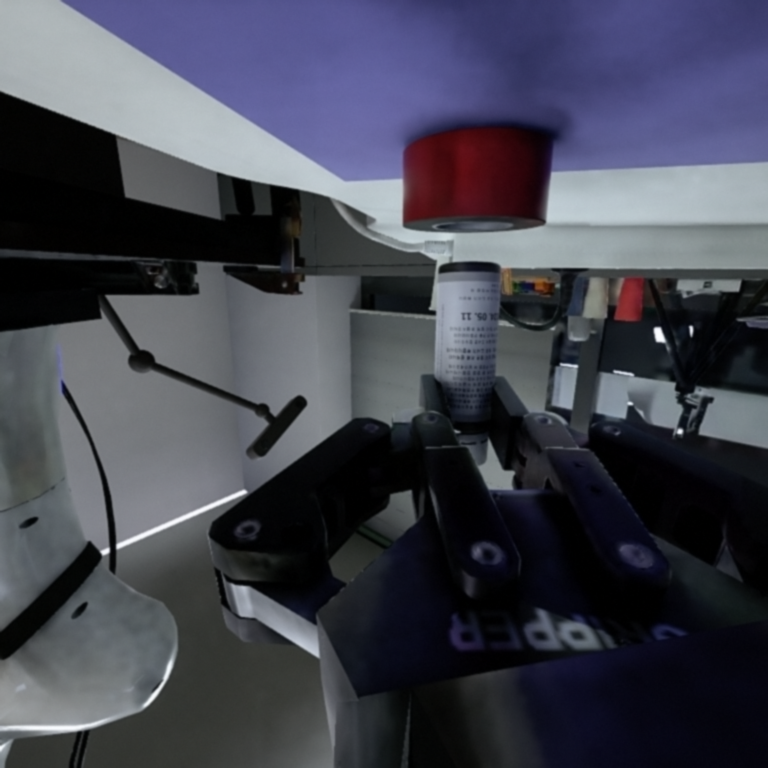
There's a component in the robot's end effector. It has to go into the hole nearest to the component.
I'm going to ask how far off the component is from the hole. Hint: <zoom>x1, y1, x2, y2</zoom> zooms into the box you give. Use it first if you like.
<zoom>320, 190, 660, 530</zoom>
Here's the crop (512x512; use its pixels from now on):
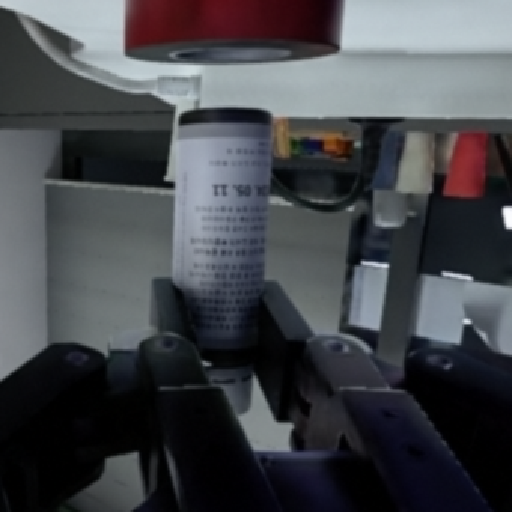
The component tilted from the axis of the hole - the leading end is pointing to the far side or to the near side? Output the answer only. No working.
far side
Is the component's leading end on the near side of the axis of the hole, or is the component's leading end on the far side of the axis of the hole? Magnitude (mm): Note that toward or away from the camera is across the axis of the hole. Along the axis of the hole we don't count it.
Hard to tell from this view: probably between 3.0 mm to the near side and 12.0 mm to the far side. I'd look again from closer, or from another side.
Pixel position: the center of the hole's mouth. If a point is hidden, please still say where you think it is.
[229, 55]
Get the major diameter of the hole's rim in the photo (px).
111
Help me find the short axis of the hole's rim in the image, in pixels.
12
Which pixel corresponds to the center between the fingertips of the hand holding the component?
[211, 312]
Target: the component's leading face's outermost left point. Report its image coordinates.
[178, 112]
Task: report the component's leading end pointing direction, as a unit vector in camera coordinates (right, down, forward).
[0.01, -0.98, -0.18]
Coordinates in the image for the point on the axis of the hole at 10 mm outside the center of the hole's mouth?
[226, 97]
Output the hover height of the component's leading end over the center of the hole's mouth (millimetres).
13.5
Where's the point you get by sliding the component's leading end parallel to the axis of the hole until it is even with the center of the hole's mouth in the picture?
[228, 55]
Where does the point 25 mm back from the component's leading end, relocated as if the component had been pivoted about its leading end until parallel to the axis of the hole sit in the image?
[219, 210]
